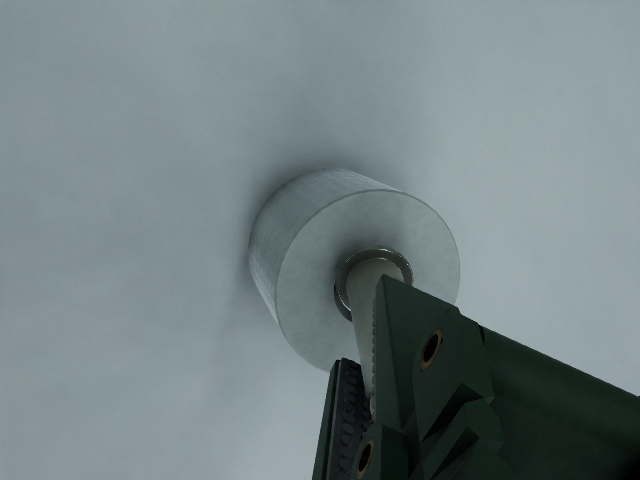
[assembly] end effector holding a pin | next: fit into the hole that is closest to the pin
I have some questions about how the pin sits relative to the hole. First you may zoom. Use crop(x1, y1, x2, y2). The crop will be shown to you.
crop(270, 180, 460, 370)
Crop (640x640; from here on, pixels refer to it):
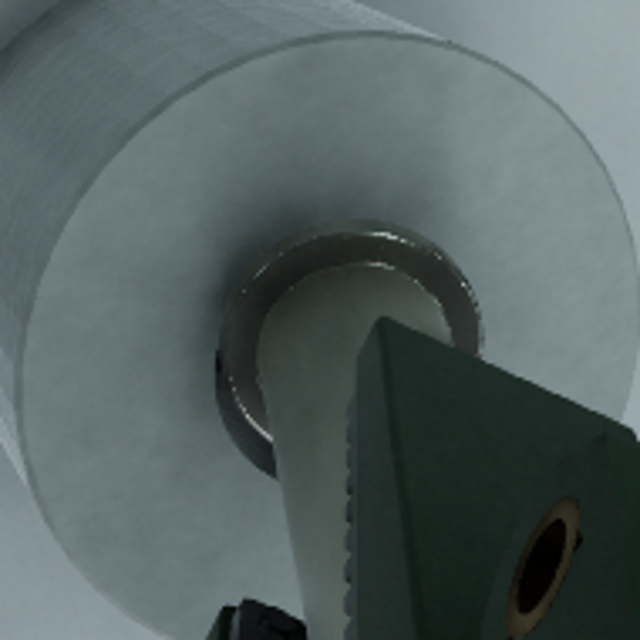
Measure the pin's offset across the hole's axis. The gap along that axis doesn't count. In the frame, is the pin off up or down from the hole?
up
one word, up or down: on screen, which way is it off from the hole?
up
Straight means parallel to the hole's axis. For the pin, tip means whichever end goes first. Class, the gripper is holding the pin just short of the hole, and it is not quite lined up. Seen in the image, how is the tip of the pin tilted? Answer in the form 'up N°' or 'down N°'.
up 8°
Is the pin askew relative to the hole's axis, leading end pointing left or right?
right
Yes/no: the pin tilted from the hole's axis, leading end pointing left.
no
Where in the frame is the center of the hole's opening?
(344,363)
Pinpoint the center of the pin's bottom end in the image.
(348,335)
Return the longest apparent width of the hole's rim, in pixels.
272
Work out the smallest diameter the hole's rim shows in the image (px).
238
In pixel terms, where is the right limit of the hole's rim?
(469,350)
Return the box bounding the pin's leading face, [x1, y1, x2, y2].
[219, 216, 477, 448]
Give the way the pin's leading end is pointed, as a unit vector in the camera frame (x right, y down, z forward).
[-0.04, -0.39, 0.92]
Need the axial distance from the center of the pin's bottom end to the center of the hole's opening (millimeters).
5.8
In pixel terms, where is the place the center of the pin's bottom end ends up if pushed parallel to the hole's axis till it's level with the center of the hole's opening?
(328,318)
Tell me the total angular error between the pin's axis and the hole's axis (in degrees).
16
